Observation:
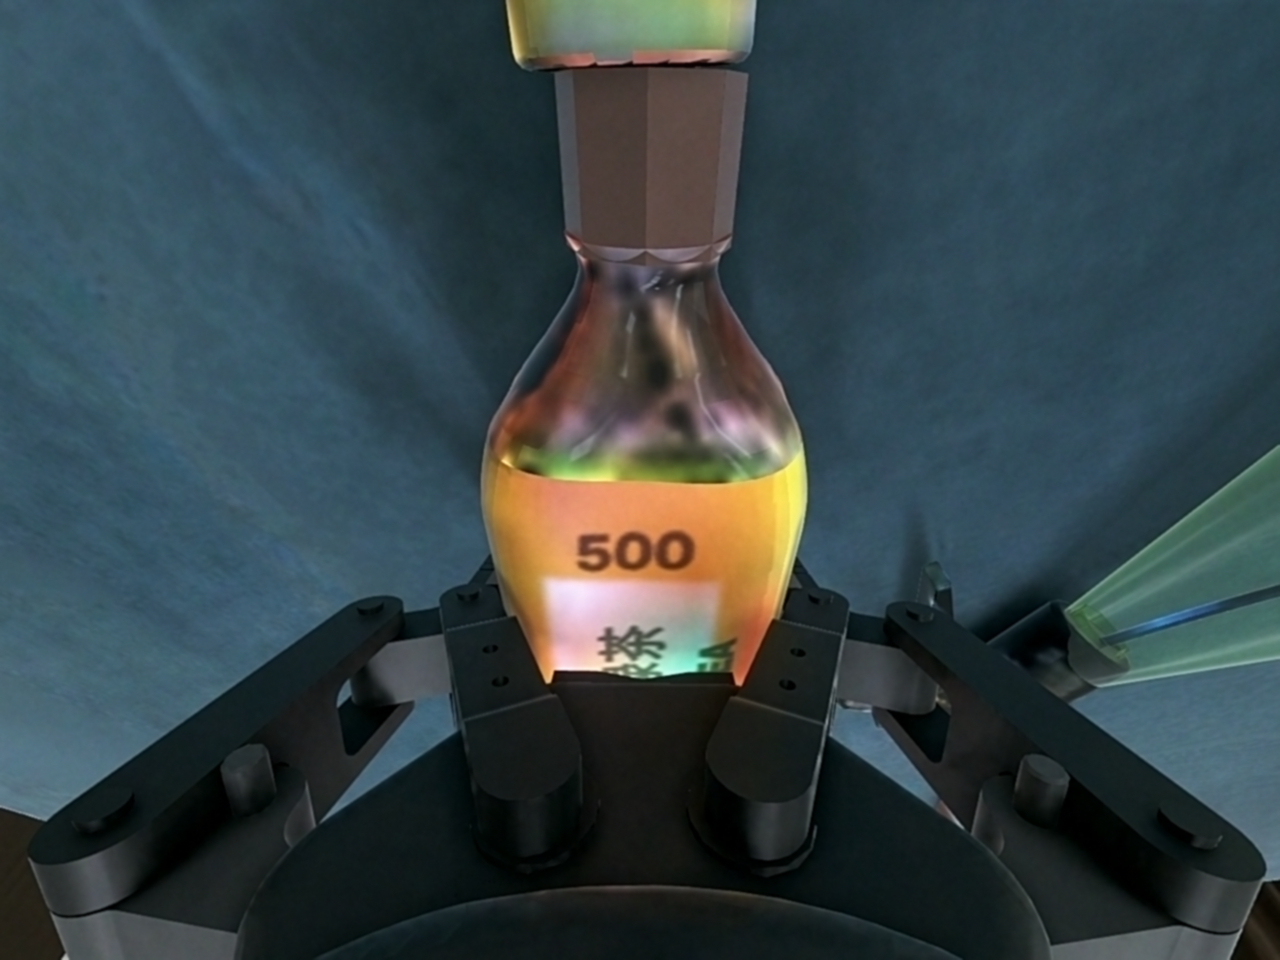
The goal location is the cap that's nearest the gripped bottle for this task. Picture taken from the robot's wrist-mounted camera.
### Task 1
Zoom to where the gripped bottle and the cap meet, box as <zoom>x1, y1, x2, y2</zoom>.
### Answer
<zoom>420, 0, 1180, 760</zoom>
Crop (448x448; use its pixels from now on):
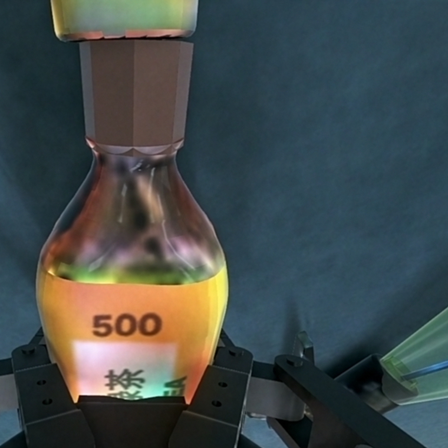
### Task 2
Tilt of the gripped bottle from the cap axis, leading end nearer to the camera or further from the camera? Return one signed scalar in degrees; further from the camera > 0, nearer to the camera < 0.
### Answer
+1
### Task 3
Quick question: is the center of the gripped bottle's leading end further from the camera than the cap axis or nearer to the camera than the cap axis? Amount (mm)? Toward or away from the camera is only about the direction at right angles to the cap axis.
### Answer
Hard to tell from this view: somewhere between 18.0 mm nearer and 9.0 mm further. A closer look or another angle would help.
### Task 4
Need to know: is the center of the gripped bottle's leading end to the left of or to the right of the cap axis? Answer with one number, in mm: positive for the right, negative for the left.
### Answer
+2.5
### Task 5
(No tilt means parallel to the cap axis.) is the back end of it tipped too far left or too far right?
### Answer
left
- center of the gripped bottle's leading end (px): (136, 42)
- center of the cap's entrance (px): (125, 39)
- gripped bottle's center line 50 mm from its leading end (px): (133, 230)
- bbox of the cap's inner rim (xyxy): [65, 36, 186, 42]
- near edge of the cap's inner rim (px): (124, 37)
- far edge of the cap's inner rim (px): (126, 41)
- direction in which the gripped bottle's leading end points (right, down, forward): [0.01, -0.81, -0.59]
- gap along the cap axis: 0.7 mm
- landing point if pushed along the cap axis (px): (136, 39)
